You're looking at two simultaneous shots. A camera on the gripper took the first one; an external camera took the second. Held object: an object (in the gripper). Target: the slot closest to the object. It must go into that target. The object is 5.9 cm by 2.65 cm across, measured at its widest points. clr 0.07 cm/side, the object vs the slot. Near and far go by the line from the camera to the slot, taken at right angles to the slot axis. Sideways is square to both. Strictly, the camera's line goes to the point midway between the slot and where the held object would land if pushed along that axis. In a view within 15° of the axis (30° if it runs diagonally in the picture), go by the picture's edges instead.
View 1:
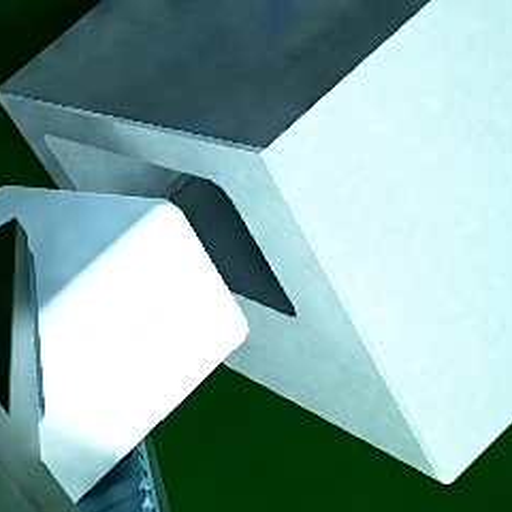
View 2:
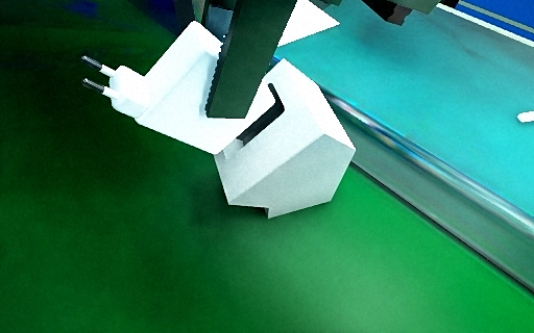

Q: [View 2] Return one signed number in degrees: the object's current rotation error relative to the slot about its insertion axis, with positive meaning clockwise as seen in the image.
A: -5
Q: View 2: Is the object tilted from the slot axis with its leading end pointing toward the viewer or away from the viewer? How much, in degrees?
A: Away, 1 degree
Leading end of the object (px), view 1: (117, 245)
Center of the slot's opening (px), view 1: (155, 216)
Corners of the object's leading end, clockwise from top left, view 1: (5, 180), (180, 194), (259, 327), (73, 280)
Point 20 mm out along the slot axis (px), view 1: (70, 292)
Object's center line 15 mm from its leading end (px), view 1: (54, 301)
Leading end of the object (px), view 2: (239, 118)
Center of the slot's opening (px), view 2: (248, 122)
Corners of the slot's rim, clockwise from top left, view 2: (217, 132), (271, 80), (286, 110), (226, 161)
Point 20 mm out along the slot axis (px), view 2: (228, 114)
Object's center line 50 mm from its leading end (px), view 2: (182, 83)
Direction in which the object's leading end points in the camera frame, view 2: [0.57, 0.26, 0.78]
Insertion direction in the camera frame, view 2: [0.62, 0.16, 0.76]
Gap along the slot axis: 8.6 mm
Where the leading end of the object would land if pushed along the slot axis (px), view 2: (247, 121)
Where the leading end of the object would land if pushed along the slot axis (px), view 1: (153, 213)
